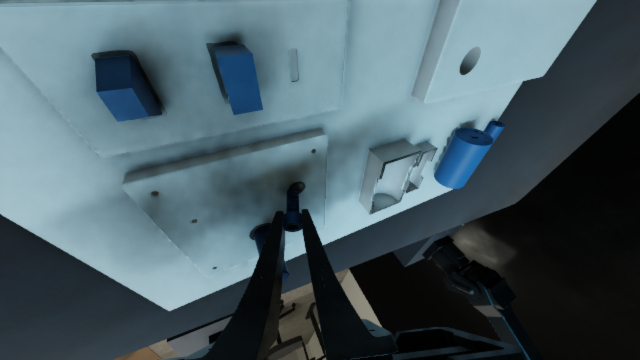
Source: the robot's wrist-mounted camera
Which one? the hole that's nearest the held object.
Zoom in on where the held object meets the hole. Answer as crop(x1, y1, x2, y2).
crop(230, 160, 330, 260)
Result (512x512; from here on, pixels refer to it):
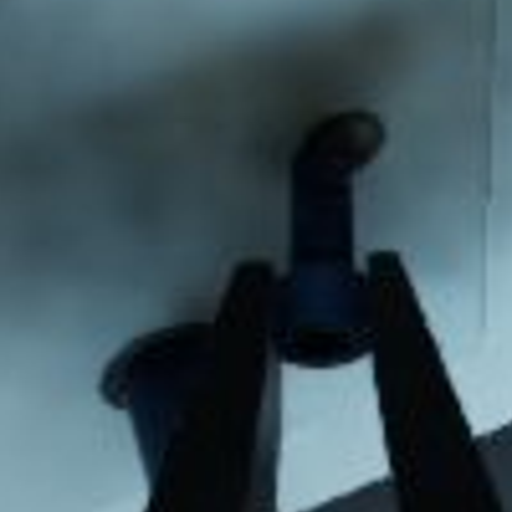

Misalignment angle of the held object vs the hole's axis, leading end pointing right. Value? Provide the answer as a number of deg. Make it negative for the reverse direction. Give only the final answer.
+21

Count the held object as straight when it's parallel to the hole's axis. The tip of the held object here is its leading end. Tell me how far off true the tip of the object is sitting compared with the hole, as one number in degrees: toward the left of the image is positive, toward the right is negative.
-21°

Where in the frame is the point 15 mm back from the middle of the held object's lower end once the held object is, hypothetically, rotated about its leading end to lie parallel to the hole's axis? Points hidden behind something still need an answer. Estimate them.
(360, 236)

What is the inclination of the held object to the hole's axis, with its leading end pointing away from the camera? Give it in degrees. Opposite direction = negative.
-2

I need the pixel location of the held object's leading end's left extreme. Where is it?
(292, 166)

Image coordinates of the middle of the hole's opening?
(344, 144)

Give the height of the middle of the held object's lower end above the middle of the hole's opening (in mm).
3.3

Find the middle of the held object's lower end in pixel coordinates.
(321, 160)

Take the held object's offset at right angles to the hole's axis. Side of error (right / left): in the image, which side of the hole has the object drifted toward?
Left

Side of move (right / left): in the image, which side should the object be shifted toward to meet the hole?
Right

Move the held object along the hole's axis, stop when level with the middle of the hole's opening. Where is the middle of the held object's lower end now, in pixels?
(313, 144)

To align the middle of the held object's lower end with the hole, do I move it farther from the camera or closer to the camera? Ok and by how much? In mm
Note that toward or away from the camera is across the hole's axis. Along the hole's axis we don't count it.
3.0 mm farther

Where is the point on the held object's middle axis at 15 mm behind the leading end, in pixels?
(322, 253)
